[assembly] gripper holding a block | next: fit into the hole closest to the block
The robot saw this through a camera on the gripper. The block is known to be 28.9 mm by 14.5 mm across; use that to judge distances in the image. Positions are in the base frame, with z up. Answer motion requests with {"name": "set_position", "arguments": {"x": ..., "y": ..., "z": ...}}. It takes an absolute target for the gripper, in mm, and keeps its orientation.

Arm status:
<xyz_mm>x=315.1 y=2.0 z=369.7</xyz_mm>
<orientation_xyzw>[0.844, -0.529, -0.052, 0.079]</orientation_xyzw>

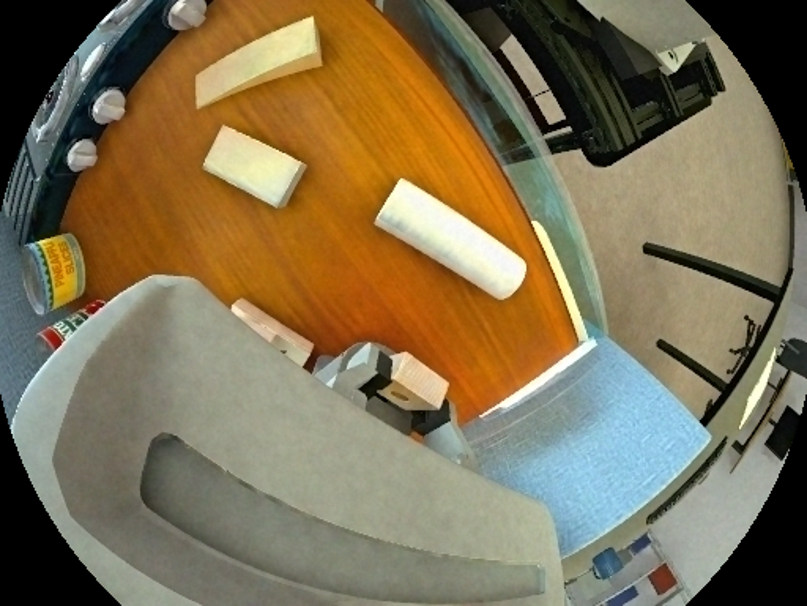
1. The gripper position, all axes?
x=315.1 y=2.0 z=369.7

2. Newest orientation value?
[0.844, -0.529, -0.052, 0.079]
